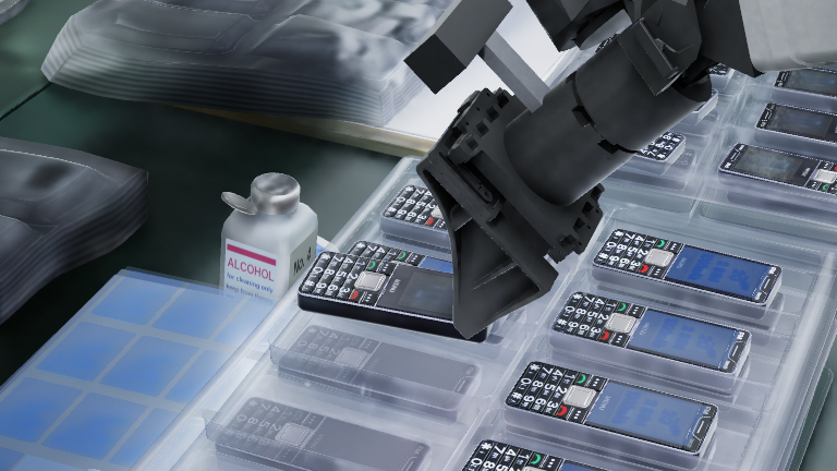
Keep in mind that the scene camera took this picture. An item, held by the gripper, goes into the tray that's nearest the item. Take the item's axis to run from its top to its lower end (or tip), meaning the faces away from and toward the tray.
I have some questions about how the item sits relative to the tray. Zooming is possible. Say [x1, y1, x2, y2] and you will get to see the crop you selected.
[180, 41, 610, 471]
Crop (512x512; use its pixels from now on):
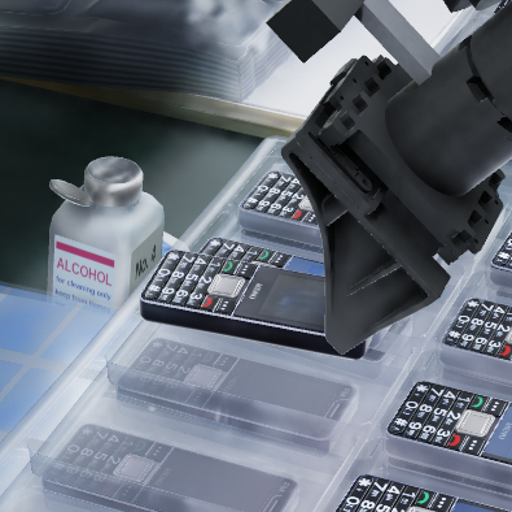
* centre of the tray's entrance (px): (260, 350)
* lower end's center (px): (262, 316)
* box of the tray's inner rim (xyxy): [97, 279, 418, 428]
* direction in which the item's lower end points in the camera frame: [-0.04, 0.85, 0.52]
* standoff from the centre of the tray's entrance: 20.3 mm
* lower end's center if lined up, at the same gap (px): (261, 317)
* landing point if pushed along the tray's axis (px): (261, 349)
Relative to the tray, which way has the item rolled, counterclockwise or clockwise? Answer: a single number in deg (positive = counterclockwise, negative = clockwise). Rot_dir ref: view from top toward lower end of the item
6
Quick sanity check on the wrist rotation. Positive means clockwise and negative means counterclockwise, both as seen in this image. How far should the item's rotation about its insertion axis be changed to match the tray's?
6°
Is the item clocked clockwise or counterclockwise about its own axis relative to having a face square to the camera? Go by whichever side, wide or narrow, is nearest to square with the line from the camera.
clockwise
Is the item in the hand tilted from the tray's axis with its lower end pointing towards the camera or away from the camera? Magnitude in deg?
1 degree away
